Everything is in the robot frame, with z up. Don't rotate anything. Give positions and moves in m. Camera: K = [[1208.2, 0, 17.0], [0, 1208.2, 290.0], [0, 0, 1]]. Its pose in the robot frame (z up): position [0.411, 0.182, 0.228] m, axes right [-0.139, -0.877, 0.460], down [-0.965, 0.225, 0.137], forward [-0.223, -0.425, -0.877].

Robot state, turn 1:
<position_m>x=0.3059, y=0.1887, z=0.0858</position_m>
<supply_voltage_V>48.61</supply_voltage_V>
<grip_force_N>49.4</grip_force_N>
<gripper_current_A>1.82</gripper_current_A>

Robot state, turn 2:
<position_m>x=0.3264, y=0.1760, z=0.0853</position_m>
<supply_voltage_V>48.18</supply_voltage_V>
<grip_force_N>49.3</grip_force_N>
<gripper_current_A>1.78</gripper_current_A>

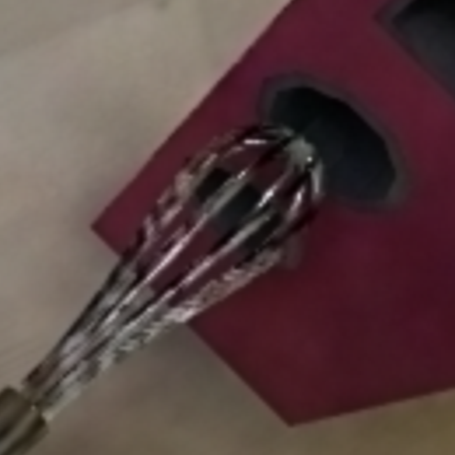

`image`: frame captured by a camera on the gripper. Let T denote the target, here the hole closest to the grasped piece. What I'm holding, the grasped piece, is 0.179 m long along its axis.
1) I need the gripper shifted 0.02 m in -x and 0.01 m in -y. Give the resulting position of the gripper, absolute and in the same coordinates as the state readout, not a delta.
x=0.3064, y=0.1660, z=0.0853
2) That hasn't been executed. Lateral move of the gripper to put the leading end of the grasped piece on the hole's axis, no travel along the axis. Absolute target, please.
x=0.3250, y=0.1752, z=0.0882
